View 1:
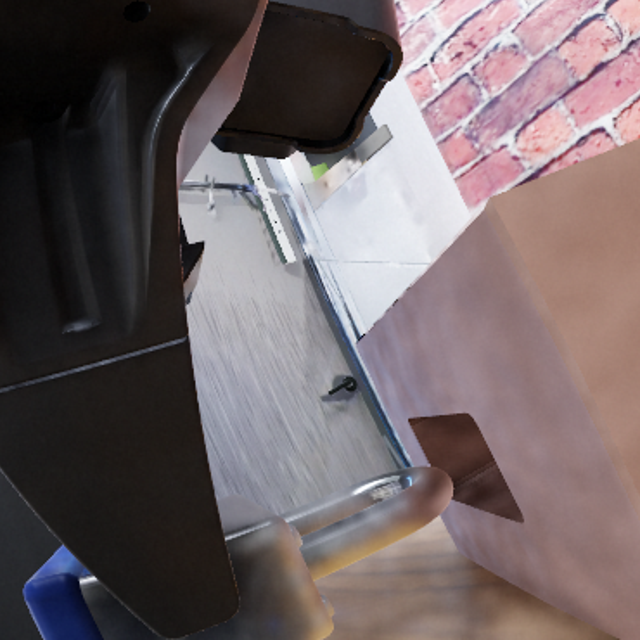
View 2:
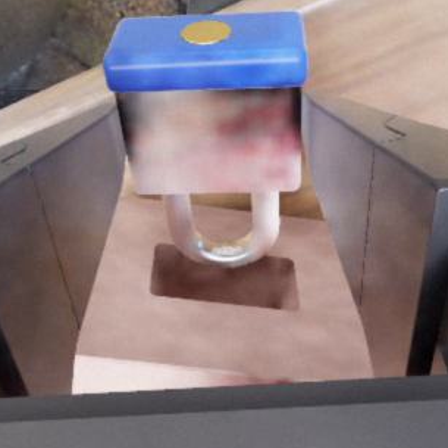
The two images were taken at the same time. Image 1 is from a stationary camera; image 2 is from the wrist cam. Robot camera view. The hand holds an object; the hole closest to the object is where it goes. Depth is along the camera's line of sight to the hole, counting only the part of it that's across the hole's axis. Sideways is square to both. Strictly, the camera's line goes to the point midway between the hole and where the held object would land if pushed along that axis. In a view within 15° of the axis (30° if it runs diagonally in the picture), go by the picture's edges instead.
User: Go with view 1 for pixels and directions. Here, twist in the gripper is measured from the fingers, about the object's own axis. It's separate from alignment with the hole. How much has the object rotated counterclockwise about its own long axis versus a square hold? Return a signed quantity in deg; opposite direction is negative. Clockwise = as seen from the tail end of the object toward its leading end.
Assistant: -4

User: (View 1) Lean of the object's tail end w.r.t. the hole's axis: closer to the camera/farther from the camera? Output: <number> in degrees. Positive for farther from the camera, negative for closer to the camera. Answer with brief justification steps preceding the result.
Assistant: If it were straight, the object would be seen about 77° from end-on
It's seen about 64° from end-on
Its tail end leans 77 - 64 = 13° closer to the camera, so its leading end points farther from the camera
Answer: -13

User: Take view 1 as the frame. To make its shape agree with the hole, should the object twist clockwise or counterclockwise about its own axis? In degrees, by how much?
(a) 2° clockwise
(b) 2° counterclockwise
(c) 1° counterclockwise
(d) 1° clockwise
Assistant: b

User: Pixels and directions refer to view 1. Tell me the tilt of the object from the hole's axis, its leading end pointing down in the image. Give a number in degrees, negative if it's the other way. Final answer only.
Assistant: +1
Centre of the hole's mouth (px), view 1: (456, 463)
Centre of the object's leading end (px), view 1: (440, 476)
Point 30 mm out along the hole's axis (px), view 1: (314, 534)
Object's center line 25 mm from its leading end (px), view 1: (322, 532)
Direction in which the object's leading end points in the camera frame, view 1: [0.83, -0.19, 0.52]
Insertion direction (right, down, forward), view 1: [0.87, -0.34, 0.35]
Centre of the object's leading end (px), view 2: (226, 263)
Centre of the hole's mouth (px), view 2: (225, 275)
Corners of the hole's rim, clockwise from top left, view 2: (155, 242), (293, 258), (300, 311), (148, 294)
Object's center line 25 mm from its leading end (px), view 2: (220, 196)
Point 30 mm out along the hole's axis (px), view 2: (242, 191)
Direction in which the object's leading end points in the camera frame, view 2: [0.07, 0.79, 0.61]
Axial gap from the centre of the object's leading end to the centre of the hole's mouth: 4.0 mm
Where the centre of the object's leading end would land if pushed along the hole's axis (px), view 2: (224, 274)
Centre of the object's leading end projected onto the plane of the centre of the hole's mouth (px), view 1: (458, 466)

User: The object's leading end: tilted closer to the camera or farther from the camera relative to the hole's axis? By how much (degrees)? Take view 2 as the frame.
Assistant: 6° farther
